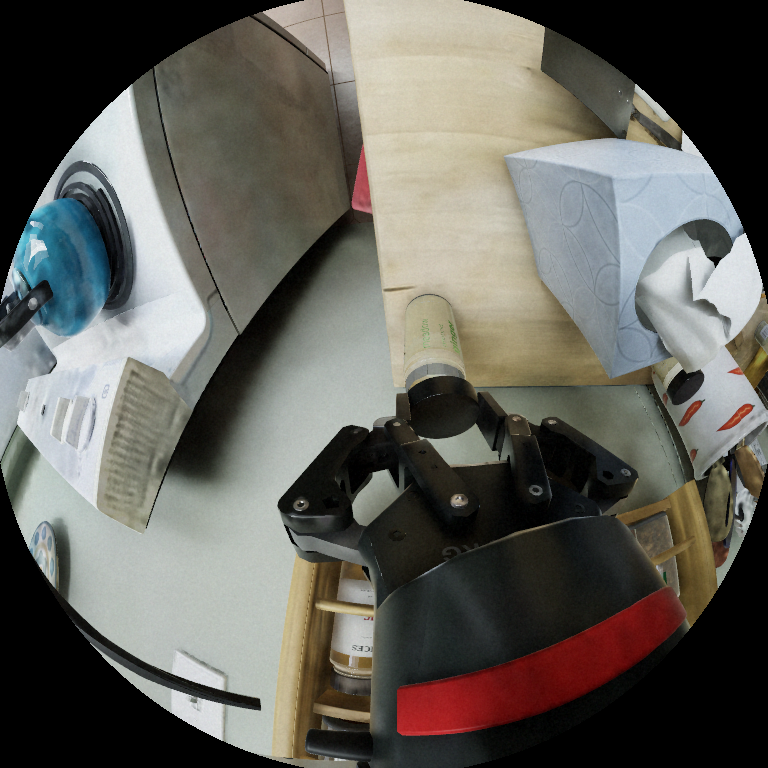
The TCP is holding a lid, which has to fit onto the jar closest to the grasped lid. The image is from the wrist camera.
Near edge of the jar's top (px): (434, 372)
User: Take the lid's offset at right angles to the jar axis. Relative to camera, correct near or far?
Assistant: Far
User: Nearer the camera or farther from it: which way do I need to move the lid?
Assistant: Farther from it.
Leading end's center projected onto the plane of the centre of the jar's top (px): (439, 390)
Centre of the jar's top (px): (435, 394)
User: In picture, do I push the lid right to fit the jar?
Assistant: No
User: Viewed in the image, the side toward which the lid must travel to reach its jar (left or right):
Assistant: Left
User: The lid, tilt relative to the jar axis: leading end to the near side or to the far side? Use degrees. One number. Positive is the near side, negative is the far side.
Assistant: -1
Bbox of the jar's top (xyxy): [405, 372, 466, 412]
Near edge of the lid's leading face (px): (438, 375)
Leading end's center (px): (440, 401)
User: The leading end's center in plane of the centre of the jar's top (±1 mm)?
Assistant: No
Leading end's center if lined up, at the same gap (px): (436, 405)
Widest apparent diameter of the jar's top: 61 px
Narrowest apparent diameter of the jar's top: 39 px
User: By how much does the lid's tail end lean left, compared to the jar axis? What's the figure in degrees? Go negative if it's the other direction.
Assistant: -4
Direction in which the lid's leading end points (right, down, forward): [0.01, -0.72, 0.69]
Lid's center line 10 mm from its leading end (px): (442, 413)
